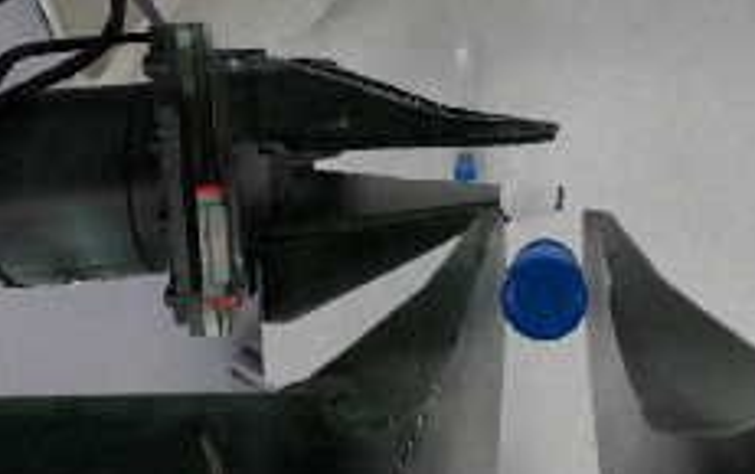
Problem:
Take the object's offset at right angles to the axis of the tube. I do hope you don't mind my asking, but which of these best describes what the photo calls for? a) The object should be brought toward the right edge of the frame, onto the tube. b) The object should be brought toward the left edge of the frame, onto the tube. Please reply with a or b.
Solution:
b

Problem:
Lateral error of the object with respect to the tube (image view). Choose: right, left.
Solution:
Right

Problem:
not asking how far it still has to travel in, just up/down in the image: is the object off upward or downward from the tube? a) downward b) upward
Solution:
a

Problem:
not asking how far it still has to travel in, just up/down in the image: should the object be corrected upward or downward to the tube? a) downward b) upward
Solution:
b

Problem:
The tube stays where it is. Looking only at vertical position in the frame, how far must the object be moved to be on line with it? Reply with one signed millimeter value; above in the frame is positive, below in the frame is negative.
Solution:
+6 mm
